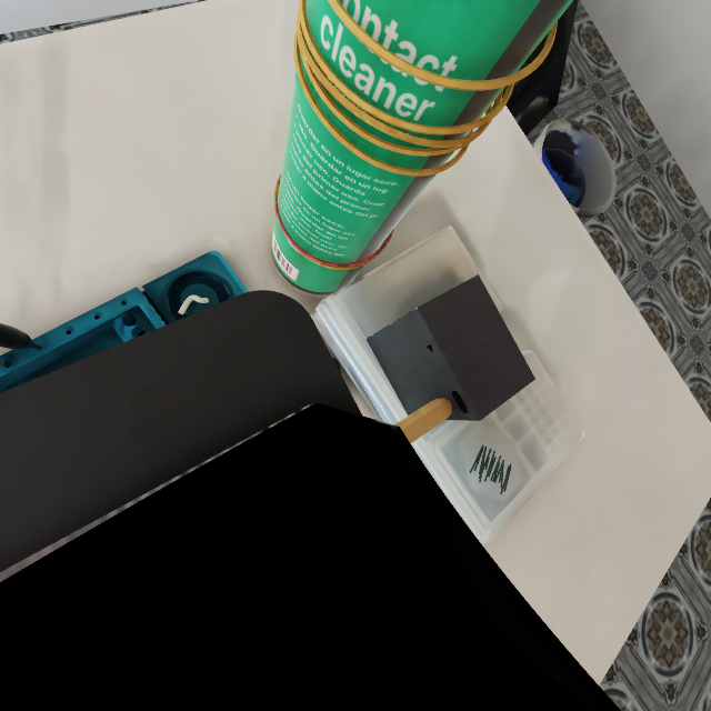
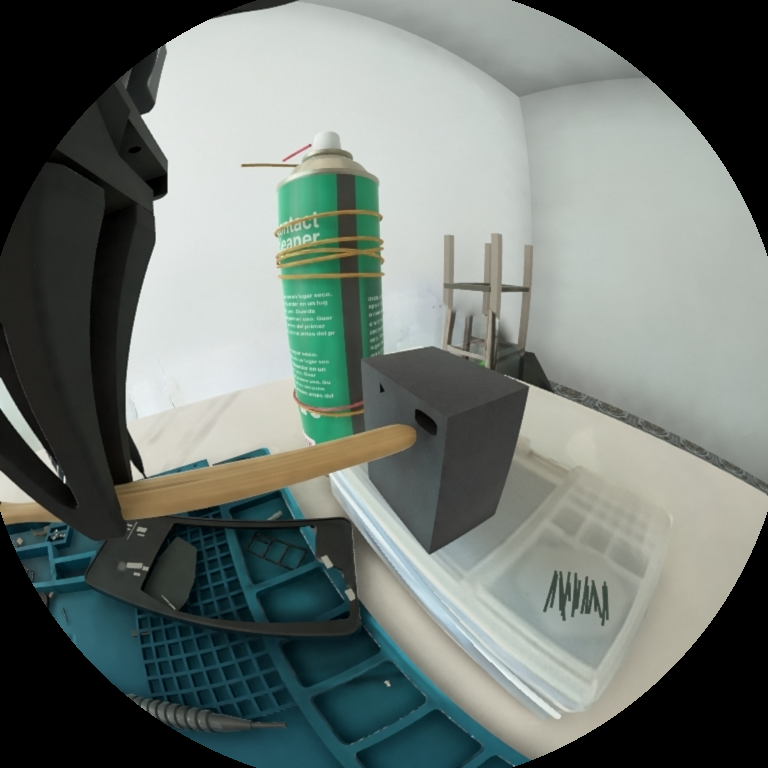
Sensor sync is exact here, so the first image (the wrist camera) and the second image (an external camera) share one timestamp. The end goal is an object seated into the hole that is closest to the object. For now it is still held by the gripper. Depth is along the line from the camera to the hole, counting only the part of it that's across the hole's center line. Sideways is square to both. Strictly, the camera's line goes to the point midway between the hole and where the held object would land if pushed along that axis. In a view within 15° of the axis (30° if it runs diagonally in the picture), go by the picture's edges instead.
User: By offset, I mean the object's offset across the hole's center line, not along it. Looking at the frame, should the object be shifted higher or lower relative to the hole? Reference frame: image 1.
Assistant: Lower
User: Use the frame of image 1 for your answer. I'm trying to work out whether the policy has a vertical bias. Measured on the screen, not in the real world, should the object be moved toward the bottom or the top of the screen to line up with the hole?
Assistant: Bottom
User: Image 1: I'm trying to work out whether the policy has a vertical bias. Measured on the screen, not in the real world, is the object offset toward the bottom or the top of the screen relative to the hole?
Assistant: Top
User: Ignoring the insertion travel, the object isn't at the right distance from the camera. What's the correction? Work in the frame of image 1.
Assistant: Bring it closer to the camera.
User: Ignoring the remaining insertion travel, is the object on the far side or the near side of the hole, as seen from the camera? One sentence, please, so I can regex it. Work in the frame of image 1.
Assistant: It is on the far side.
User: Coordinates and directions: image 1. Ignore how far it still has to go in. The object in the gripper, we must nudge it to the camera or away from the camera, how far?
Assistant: To the camera, 2.6 mm.
